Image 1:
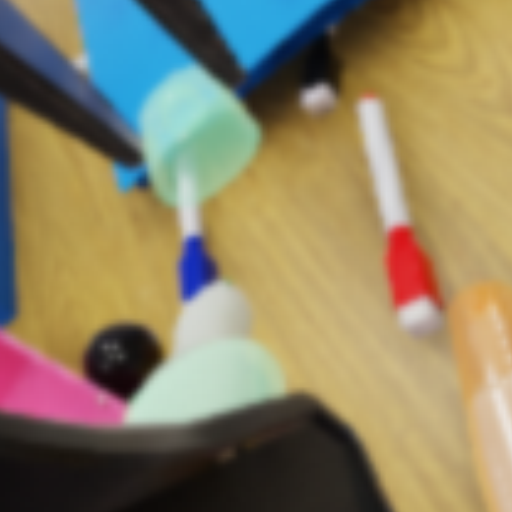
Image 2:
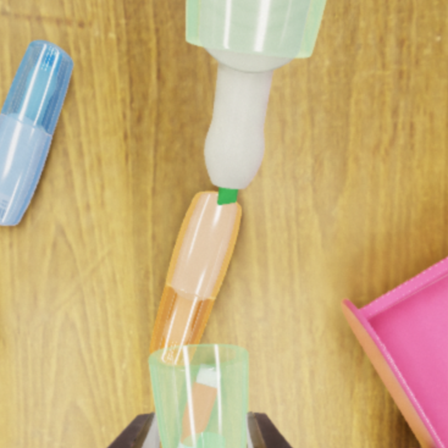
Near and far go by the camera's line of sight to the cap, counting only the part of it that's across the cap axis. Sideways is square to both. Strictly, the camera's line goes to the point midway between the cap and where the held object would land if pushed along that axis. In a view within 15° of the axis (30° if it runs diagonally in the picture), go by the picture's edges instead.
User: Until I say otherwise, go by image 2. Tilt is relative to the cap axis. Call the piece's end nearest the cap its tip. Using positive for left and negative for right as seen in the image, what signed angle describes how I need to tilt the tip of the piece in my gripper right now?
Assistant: -10°
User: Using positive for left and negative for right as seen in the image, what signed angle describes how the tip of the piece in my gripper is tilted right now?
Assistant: 10°
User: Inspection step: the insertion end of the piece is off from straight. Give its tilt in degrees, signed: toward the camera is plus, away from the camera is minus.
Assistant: -13°
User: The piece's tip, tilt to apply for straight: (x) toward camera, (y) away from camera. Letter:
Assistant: x
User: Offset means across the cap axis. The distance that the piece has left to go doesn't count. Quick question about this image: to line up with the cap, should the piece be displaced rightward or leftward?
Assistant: It should be displaced leftward.
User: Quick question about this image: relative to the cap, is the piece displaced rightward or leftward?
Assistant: It's displaced rightward.
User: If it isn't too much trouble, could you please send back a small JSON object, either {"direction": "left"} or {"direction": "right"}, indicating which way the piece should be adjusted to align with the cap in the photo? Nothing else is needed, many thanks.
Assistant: {"direction": "left"}
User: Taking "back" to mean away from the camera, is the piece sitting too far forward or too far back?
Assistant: too far back
